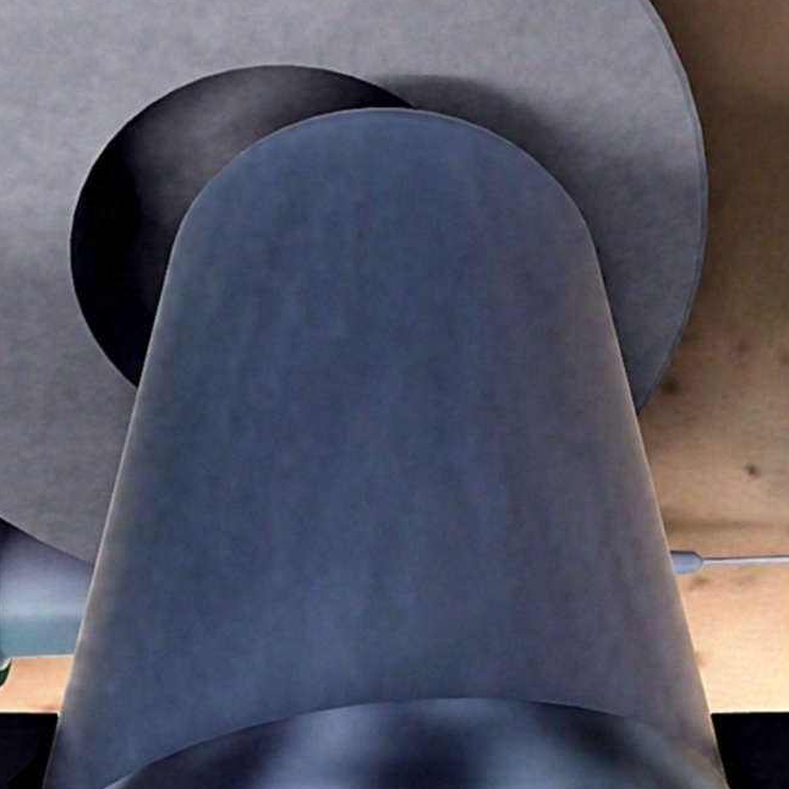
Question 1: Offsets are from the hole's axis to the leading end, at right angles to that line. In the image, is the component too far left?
No

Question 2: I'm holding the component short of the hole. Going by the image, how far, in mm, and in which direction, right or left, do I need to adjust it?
13.8 mm, left

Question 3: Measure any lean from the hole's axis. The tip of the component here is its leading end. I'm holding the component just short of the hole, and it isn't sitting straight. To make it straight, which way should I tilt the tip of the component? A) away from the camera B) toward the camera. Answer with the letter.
A

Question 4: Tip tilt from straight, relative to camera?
11° toward the camera.

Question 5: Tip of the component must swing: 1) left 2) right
1

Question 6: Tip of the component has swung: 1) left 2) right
2

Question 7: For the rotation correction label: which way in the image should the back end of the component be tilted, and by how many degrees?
Right, 5°
